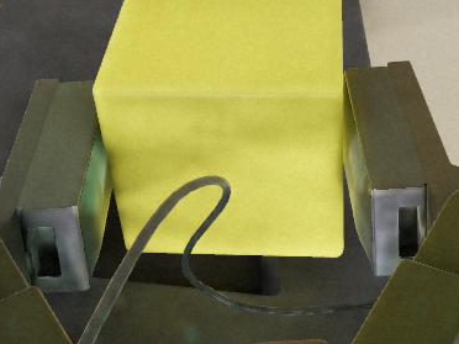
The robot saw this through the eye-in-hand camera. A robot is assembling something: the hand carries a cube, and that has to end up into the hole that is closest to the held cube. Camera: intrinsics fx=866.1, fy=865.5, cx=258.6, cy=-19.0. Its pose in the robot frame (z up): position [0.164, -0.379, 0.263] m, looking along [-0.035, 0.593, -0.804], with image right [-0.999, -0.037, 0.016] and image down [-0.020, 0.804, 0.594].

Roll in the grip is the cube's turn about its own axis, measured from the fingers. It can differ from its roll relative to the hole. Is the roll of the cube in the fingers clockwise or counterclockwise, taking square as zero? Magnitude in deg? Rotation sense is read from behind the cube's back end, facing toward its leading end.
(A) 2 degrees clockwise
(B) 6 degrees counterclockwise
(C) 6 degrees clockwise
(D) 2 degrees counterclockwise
C

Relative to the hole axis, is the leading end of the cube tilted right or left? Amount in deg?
15 degrees right

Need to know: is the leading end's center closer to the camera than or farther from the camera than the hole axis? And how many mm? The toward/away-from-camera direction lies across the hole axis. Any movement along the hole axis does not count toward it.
3 mm farther

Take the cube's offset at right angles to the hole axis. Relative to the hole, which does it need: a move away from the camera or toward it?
toward

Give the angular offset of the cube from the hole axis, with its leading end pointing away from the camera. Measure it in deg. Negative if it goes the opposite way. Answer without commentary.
-1

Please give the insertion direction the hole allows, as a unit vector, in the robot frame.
[0.16, 0.99, 0.00]

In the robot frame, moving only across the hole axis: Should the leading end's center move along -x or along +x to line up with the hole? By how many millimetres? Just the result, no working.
16 mm +x

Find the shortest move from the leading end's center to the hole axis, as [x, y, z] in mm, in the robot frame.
[16.1, -2.7, 0.3]

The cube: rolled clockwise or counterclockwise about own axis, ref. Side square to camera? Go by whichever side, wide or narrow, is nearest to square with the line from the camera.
clockwise

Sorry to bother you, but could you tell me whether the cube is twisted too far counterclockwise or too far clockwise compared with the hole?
Clockwise

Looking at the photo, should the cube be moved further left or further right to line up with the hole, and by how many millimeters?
Further left, 16 mm

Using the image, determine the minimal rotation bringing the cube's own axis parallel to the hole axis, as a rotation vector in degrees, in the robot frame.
[-3, 1, -15]

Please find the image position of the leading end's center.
(242, 178)

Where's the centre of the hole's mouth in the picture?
(172, 192)

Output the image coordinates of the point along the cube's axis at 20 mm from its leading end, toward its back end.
(236, 118)

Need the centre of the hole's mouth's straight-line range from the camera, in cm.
22.4 cm

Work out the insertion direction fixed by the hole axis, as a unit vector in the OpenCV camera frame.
[-0.20, 0.79, 0.58]

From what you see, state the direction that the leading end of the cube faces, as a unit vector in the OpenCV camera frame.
[0.06, 0.83, 0.55]

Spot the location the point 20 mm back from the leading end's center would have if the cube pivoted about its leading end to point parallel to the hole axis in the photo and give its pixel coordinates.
(258, 122)

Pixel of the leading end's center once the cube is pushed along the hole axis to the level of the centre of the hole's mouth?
(236, 199)
